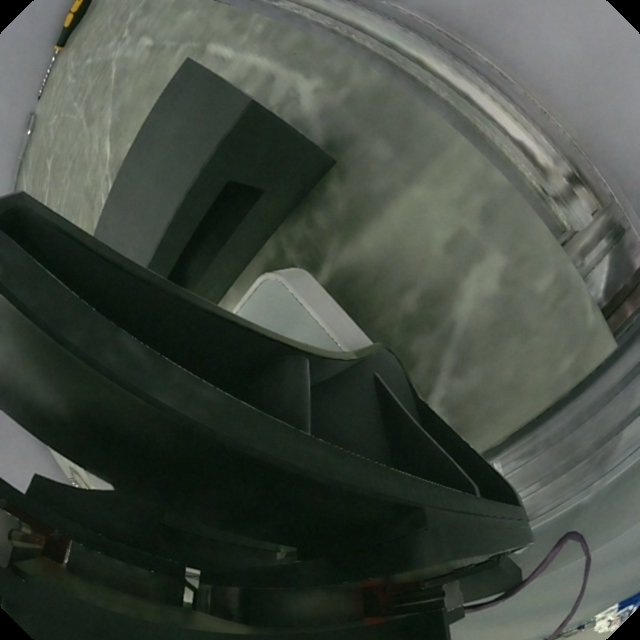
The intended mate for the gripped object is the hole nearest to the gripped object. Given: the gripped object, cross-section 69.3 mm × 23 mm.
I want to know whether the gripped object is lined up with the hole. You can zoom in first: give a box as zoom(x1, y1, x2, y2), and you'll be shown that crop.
zoom(60, 100, 350, 390)
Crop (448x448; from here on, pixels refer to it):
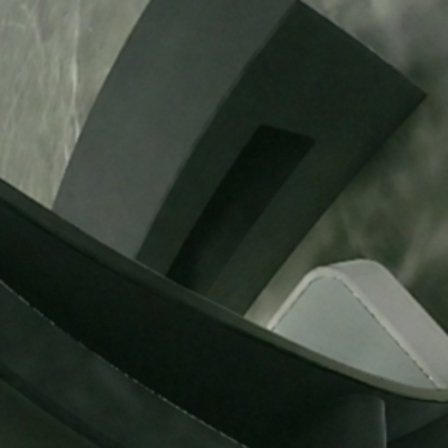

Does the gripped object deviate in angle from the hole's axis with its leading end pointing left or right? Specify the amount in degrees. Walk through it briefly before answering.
Leading end at (276, 332)
10 mm back along its center line: (298, 357)
If it were straight, that would be at (298, 357)
The difference has a component of 0.1 px left
At about 3.47 px/mm, that's 0.1 / 3.47 = 0.0 mm
Its back end leans asin(0.0 / 10) = 0° that way
=> 0°

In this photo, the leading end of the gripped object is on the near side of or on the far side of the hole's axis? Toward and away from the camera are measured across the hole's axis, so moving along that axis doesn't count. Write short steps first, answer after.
Leading end at (276, 332), hole at (216, 240)
Gap along the axis ≈ 25.1 mm
Pushed straight in, it lands at (226, 270)
Its miss has a component of 29.6 px to the far side
Scale that way ≈ 1.48 px/mm
Offset = 29.6 / 1.48 = 20.0 mm
=> far side

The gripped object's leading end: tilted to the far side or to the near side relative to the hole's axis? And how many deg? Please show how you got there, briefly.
If it were straight, the gripped object would be seen about 76° from end-on
It's seen about 76° from end-on
Its back end leans 76 - 76 = 0°
=> 0°
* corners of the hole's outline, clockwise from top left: (260, 123), (319, 138), (192, 317), (134, 336)
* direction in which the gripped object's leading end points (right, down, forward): [-0.67, -0.74, 0.06]
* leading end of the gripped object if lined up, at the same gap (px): (273, 309)
